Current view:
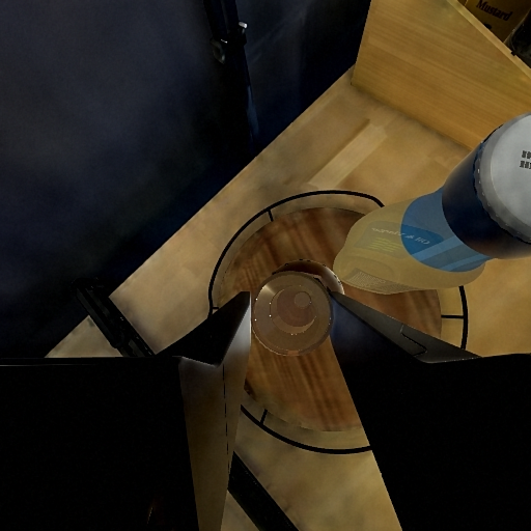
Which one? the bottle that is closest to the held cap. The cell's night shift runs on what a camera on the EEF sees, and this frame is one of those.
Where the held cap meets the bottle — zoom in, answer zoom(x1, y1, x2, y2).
zoom(230, 250, 370, 390)
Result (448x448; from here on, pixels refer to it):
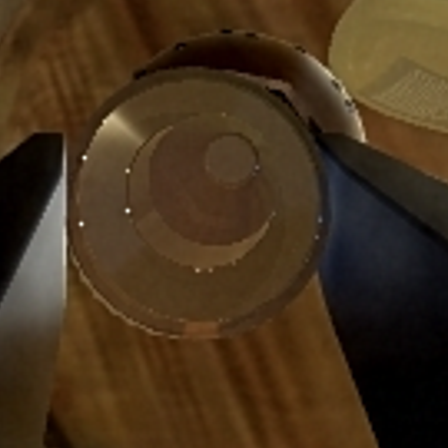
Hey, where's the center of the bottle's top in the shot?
[241, 151]
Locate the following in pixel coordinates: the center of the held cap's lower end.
[182, 213]
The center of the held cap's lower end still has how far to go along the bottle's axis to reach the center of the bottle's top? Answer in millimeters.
Hard to tell from nearly end-on: probably 12 to 26 mm. A side view would help.
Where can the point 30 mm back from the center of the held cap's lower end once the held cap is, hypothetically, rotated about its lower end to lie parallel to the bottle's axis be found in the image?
[174, 220]
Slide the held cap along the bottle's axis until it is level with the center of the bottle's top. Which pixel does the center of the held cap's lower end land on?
[186, 210]
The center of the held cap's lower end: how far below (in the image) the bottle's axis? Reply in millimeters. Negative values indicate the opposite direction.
8.6
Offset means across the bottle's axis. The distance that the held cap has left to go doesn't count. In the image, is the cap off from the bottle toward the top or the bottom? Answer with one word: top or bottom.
bottom
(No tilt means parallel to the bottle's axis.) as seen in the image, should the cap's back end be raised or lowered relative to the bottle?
it should be lowered.
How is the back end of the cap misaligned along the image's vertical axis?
Tilted up
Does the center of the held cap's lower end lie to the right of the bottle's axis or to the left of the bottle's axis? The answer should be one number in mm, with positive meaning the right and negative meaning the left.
-8.4
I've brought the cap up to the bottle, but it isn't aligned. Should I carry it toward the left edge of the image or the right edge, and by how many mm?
The right edge, 8.4 mm
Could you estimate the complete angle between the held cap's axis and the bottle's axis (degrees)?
11.1°
